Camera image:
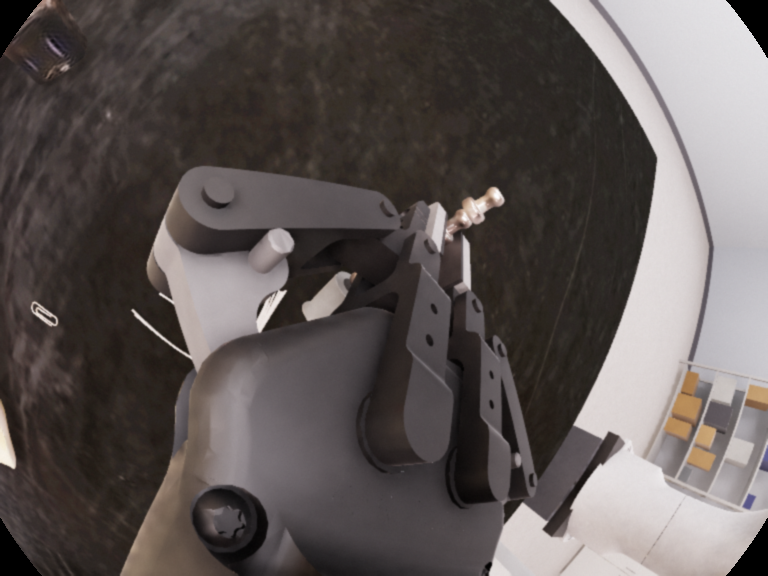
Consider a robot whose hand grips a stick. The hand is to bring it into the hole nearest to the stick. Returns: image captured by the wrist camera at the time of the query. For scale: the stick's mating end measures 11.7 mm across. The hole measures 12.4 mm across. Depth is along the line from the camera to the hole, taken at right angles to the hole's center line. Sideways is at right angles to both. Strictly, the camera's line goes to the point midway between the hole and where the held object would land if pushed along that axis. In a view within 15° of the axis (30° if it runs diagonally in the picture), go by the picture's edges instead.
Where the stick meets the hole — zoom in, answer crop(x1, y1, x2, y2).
crop(300, 250, 400, 350)
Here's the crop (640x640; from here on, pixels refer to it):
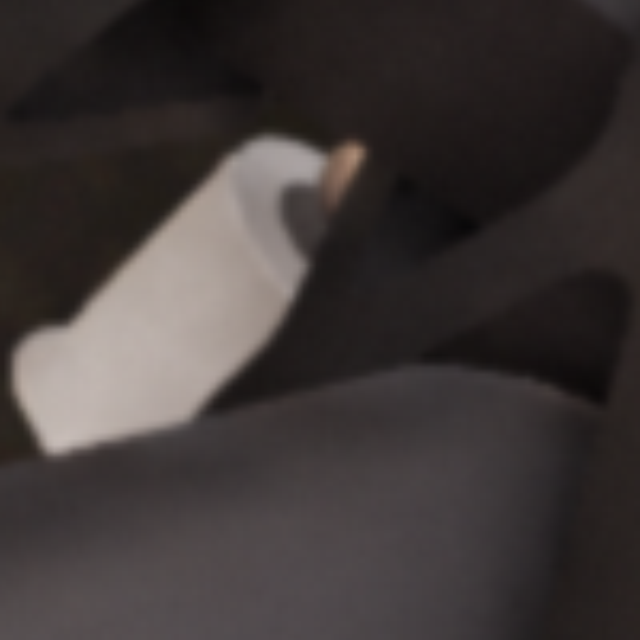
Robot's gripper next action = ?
Swing the stick's tail end 8.9° toward the top of the picture and 6.5° to the far side, pivoting on its leading end. Then push it straight in.
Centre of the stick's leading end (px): (360, 224)
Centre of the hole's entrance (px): (339, 242)
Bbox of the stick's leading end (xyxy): [307, 160, 412, 290]
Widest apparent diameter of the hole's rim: 157 px
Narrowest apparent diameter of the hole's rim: 73 px
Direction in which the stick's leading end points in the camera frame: [-0.75, 0.46, 0.48]
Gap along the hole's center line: 0.24 cm
